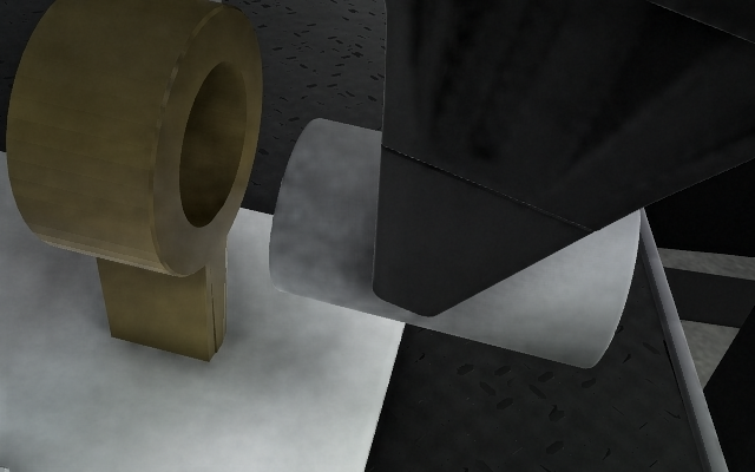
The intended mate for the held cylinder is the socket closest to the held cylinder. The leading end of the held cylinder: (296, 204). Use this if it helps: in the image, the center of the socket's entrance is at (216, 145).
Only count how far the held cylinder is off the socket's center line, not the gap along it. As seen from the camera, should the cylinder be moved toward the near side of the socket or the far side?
far
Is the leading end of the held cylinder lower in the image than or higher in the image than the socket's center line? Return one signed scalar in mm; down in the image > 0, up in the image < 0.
+7.6
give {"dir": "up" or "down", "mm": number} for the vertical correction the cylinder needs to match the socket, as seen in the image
{"dir": "up", "mm": 7.6}
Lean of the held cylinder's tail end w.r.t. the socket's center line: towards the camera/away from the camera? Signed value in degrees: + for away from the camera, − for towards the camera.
-1
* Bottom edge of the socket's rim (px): (198, 227)
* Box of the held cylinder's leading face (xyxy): [264, 116, 322, 289]
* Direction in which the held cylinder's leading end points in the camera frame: [-0.97, -0.23, 0.11]
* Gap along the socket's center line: 20.8 mm
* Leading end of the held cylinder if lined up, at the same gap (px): (314, 167)
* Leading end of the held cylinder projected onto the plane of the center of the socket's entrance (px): (191, 180)
